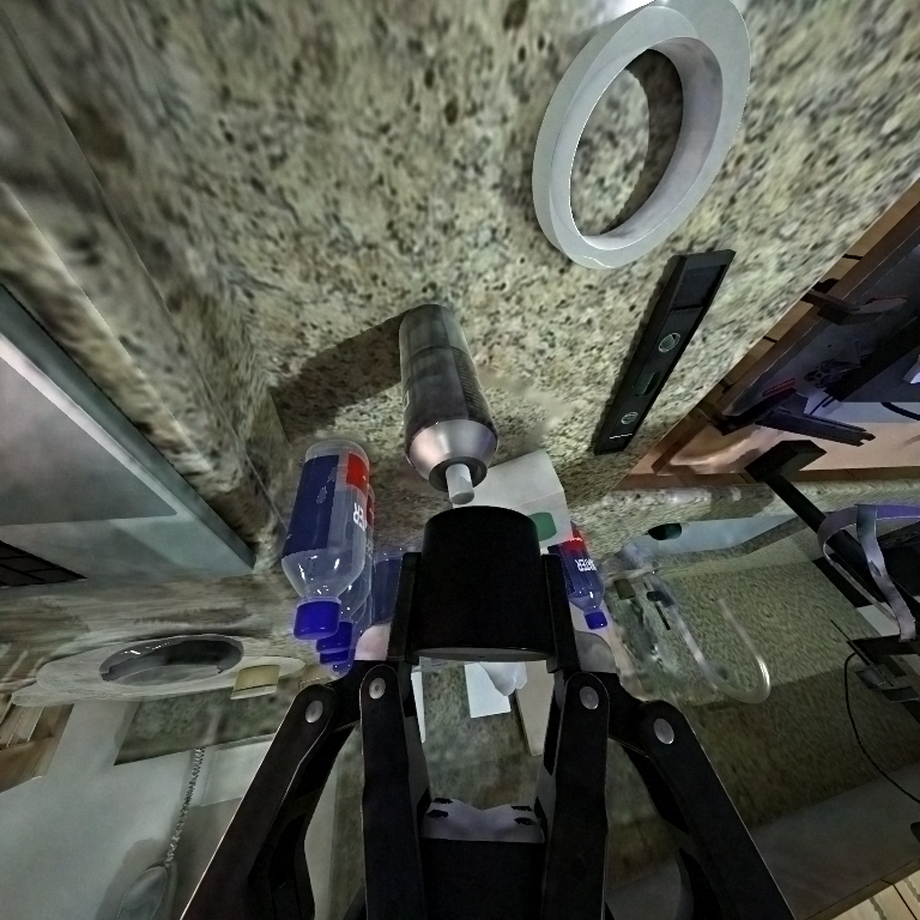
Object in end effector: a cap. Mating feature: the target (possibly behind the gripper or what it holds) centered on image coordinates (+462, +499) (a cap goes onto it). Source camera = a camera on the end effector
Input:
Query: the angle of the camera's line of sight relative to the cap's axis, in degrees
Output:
65.4°

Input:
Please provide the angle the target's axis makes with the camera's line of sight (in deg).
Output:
58.7°

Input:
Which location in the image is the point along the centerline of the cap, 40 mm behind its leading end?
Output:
(481, 633)

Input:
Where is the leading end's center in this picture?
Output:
(479, 533)

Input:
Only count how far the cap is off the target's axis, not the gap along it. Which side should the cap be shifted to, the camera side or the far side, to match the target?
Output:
The camera side, 6.4 mm.

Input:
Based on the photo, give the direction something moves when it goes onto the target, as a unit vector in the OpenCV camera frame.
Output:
[-0.16, -0.76, 0.63]

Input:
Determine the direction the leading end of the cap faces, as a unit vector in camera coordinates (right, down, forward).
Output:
[0.03, -0.78, 0.62]

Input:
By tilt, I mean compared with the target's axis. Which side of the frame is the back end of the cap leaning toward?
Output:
Left

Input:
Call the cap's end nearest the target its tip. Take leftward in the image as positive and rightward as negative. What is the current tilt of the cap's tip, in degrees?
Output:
-10.7°

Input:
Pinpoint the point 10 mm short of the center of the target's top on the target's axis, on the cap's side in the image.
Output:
(466, 518)

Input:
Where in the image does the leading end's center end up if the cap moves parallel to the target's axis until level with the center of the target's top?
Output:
(473, 504)

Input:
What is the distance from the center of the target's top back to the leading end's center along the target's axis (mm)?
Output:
15.6 mm
